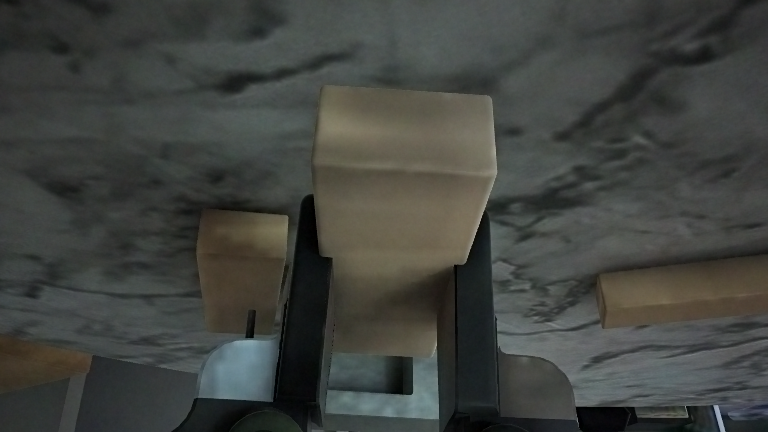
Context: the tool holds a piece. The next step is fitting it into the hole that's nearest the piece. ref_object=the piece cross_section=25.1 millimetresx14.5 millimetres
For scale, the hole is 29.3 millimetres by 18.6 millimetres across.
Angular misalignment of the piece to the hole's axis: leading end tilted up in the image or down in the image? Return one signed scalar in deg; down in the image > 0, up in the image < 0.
3

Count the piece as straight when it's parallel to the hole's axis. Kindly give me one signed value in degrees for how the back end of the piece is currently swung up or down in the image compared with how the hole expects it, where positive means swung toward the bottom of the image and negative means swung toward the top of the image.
-3°

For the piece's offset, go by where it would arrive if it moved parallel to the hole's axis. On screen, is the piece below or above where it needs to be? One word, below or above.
below

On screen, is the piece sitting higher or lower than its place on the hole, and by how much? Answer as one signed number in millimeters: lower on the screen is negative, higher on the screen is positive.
-6.3 mm

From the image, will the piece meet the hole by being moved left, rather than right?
No

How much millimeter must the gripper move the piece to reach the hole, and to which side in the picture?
9.6 mm to the right

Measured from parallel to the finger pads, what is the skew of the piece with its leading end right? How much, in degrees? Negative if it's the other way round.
0

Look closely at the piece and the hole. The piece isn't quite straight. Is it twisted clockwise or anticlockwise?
clockwise

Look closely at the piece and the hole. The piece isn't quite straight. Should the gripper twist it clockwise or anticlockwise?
anticlockwise
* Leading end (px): (381, 327)
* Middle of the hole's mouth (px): (370, 364)
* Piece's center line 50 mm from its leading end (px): (394, 221)
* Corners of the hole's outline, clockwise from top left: (329, 333), (412, 340), (413, 395), (326, 389)
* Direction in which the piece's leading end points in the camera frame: [-0.05, 0.53, 0.85]
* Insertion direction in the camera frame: [-0.23, 0.47, 0.85]
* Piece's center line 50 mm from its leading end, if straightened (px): (446, 239)
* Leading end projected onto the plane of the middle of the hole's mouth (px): (342, 381)
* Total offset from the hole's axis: 11.5 mm
